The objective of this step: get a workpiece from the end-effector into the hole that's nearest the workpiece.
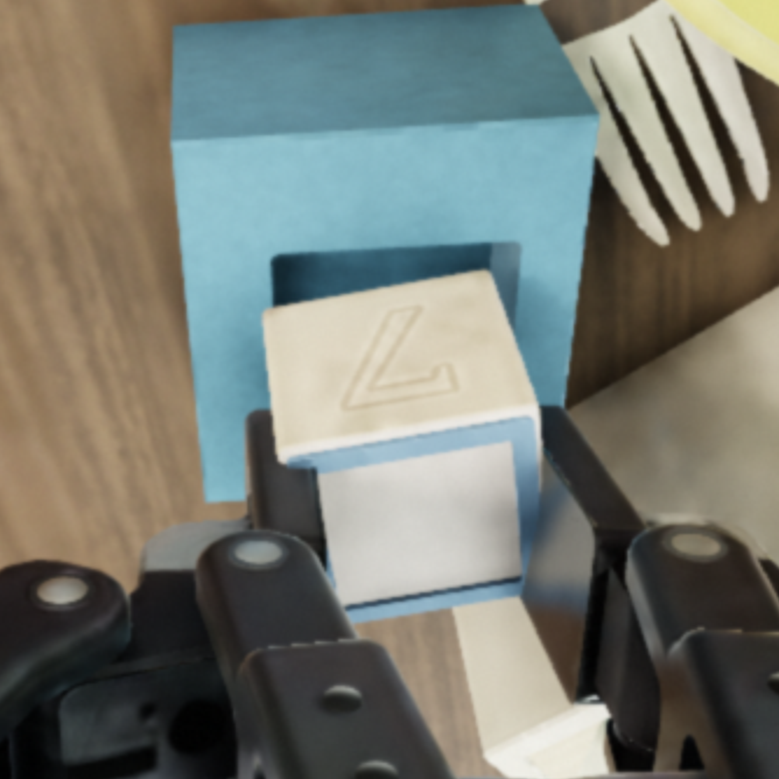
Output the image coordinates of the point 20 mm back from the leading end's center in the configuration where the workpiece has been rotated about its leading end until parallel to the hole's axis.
[407, 472]
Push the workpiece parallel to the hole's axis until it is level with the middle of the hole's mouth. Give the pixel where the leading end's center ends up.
[382, 348]
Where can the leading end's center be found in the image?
[388, 376]
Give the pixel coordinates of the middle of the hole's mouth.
[394, 350]
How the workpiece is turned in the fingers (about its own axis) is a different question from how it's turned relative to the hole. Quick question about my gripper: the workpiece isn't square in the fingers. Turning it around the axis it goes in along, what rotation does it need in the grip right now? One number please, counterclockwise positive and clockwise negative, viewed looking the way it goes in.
-12°
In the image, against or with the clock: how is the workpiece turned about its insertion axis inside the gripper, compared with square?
against the clock
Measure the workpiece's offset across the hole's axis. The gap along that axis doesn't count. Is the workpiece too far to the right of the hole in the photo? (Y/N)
N
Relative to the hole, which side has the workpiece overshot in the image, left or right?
Left
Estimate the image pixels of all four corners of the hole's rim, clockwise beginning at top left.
[270, 254], [522, 238], [504, 435], [279, 449]
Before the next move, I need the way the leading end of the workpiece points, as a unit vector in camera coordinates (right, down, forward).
[-0.06, -0.62, 0.78]
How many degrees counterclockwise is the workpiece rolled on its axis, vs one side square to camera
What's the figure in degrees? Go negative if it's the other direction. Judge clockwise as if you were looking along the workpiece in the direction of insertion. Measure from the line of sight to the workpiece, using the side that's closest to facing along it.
-4
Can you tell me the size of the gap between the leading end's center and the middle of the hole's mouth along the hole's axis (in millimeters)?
7
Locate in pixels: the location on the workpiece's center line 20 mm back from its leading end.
[411, 473]
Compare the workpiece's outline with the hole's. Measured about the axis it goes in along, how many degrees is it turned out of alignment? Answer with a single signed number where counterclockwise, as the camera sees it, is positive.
+8 degrees
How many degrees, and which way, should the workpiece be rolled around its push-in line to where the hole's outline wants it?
8° clockwise.
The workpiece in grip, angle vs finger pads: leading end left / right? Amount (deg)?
1 degree left
